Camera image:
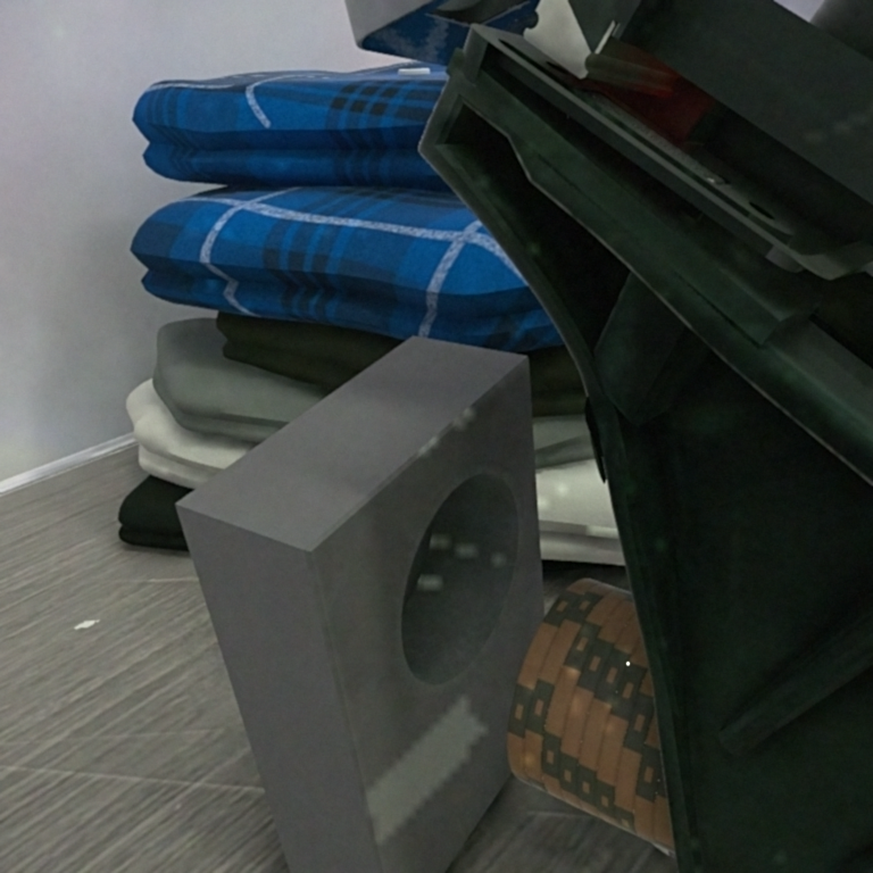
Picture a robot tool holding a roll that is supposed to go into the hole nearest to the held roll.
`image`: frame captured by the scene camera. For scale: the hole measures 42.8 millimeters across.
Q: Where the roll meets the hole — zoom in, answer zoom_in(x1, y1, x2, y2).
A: zoom_in(230, 370, 730, 870)
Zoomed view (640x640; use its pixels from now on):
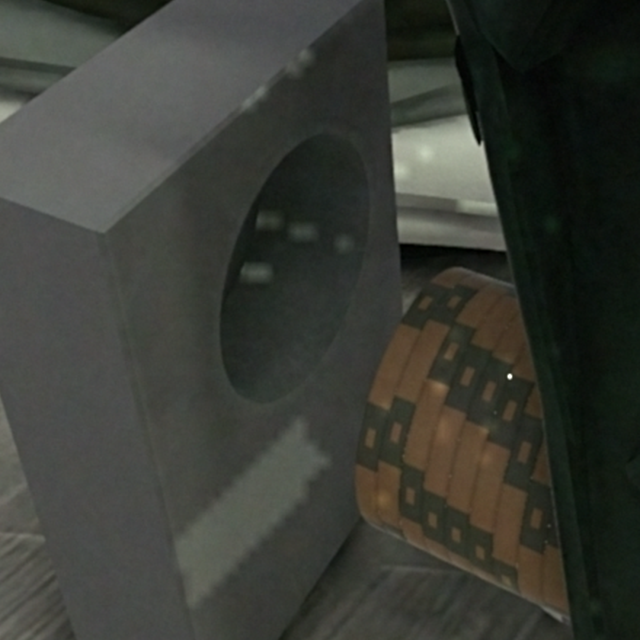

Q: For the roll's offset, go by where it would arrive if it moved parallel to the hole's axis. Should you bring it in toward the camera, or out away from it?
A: In toward the camera
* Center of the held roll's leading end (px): (421, 395)
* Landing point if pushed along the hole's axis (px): (295, 347)
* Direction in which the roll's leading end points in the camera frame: [-0.82, -0.22, 0.52]
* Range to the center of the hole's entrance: 17.9 cm
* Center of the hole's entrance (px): (301, 268)
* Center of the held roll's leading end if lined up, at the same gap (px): (431, 311)
